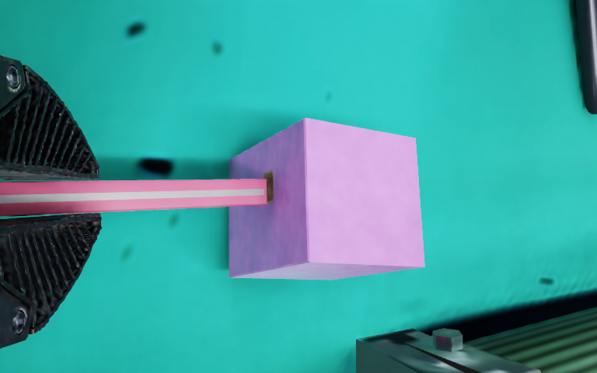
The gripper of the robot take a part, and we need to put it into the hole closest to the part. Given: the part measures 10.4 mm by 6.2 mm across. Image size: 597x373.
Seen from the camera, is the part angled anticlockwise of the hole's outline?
No
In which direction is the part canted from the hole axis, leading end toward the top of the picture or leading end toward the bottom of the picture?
Up
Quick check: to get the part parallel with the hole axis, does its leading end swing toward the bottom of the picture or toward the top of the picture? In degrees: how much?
6° down
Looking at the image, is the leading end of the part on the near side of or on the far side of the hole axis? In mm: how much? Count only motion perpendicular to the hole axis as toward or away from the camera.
4.8 mm to the near side
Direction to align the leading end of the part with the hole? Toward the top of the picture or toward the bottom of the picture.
Up
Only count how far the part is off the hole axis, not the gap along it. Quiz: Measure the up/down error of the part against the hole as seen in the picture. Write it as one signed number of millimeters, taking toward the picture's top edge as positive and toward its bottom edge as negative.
-2.1 mm
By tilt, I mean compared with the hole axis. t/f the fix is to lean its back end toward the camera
false
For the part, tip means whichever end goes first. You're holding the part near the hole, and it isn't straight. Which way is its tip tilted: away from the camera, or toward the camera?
away
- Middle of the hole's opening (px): (268, 187)
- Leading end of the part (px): (262, 191)
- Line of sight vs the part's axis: 52°
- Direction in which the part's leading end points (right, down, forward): [0.75, -0.02, 0.66]
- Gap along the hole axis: 4.9 mm
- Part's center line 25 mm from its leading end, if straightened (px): (205, 185)
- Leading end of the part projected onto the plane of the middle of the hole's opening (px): (273, 193)
